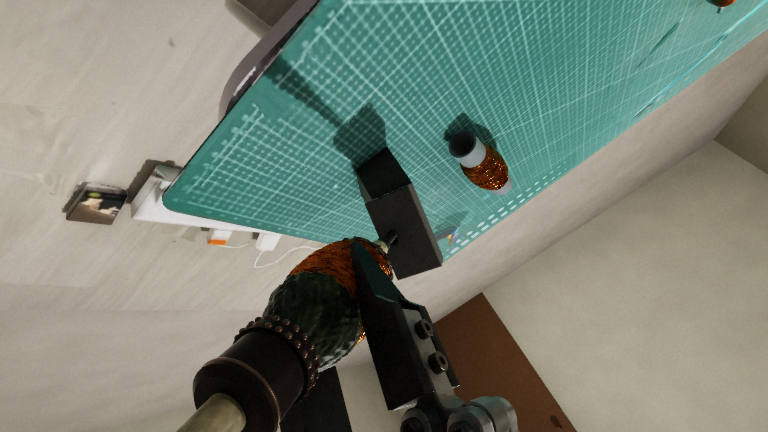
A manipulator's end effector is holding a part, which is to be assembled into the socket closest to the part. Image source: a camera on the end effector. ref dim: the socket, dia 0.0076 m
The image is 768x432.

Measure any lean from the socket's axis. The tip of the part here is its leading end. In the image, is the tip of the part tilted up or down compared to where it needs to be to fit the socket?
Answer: up

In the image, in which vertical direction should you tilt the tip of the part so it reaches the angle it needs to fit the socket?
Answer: Down

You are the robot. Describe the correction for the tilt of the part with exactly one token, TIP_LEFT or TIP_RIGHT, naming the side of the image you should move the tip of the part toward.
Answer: TIP_LEFT

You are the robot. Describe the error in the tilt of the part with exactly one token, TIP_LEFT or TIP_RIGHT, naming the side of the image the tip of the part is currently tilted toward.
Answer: TIP_RIGHT

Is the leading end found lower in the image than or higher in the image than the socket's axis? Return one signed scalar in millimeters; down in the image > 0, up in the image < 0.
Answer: -5.1
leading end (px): (392,233)
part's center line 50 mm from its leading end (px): (368,260)
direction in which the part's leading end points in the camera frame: [0.29, -0.23, 0.93]
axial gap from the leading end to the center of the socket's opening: 1.7 mm
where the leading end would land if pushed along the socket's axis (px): (393,232)
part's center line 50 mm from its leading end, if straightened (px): (372,256)
